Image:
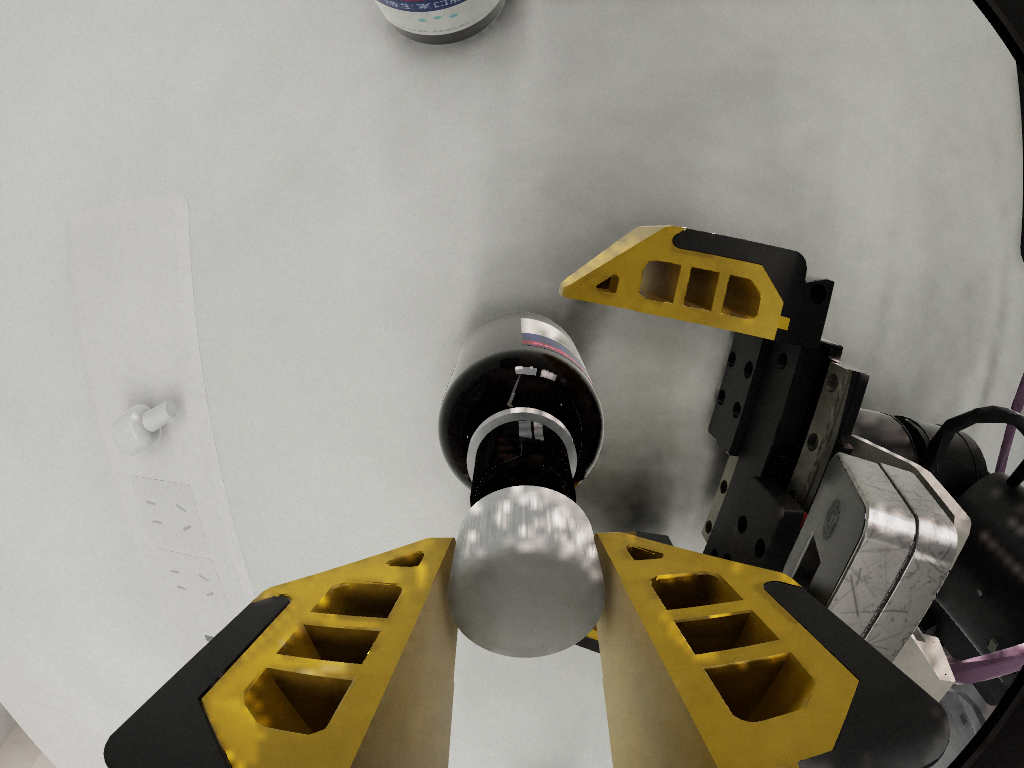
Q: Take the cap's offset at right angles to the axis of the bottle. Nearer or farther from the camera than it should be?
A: farther
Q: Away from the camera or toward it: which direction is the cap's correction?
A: Toward the camera.
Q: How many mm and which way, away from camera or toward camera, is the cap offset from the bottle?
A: 2.8 mm away from the camera.
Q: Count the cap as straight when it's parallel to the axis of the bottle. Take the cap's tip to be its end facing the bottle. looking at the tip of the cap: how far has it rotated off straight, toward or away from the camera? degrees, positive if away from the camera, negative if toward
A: +3.4°
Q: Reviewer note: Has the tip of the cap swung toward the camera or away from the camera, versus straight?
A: The tip has swung 3.4° away from the camera.
